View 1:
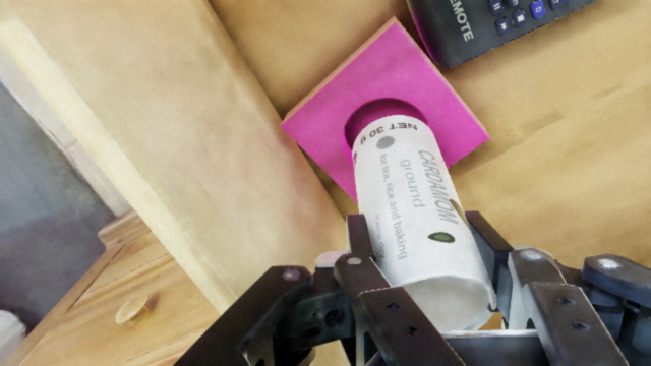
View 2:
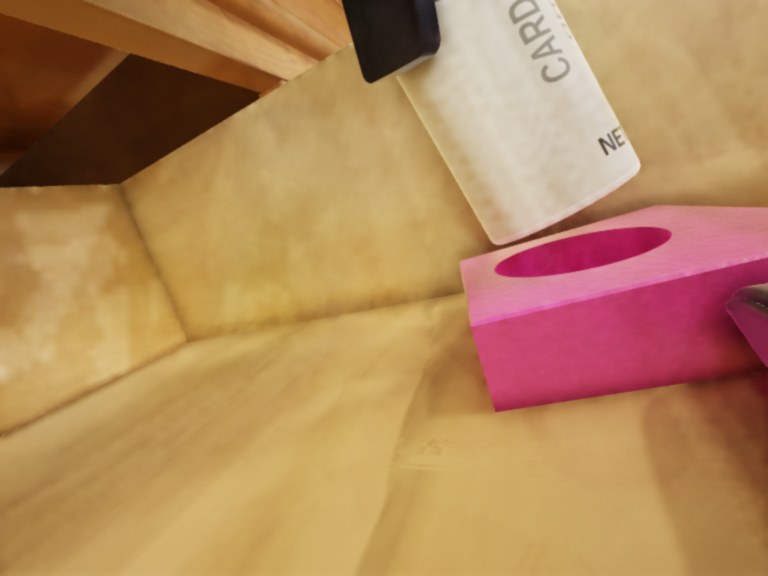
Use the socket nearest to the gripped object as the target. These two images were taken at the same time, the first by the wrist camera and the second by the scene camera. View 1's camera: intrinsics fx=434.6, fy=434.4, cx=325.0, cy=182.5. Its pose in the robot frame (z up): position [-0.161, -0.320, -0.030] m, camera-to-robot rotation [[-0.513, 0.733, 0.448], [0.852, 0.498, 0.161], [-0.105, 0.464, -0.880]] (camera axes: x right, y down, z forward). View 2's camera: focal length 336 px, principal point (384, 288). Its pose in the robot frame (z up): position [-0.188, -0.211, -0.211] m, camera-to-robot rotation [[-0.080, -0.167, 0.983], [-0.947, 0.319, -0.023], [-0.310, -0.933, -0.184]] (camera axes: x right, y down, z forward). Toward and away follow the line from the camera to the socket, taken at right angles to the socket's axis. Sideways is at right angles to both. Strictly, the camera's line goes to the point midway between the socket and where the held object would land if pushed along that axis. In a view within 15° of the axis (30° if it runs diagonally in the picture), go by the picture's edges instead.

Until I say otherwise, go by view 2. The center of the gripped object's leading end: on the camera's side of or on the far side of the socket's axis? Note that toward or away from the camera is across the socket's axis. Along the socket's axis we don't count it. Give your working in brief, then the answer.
View 2: leading end at (559, 209), socket at (572, 251)
View 1: leading end at (393, 149), socket at (386, 140)
Let g be the gap along the axis, d the offset away from view 2's camera, and s the offset to the right in view 2
s ≈ -0.8 mm
In view 2 it looks 11.9 mm out along the axis: 0.98 g + 0.22 d = 11.9
In view 1 it looks 3.3 mm across the axis (right is positive): -0.93 d - 0.37 s = 3.3
Solving: g = 12.9 mm, d = -3.2 mm
So: camera's side
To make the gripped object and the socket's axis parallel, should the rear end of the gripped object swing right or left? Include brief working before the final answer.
Leading end at (559, 209)
50 mm back along its center line: (469, 48)
If it were straight, that would be at (517, 15)
The difference has a component of 55.4 px left
At about 4.45 px/mm, that's 55.4 / 4.45 = 12.4 mm
Its rear end leans asin(12.4 / 50) = 14° that way, so its leading end points right
So: right
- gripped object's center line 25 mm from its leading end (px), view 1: (401, 183)
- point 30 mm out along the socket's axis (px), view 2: (549, 147)
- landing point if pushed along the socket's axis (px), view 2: (569, 254)
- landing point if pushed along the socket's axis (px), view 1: (392, 139)
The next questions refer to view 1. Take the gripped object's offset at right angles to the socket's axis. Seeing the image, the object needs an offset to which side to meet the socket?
The left
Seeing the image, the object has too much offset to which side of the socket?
The right
